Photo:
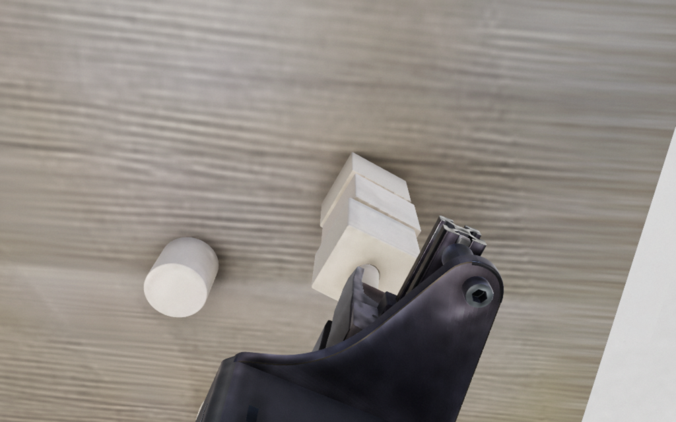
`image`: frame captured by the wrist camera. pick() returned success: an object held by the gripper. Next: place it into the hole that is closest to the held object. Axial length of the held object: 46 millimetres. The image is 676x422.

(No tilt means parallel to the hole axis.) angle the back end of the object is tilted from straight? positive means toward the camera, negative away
+6°

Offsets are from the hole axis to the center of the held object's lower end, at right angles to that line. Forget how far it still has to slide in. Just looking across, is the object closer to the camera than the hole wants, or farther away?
closer

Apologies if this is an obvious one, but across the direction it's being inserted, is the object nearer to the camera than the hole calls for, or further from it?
nearer
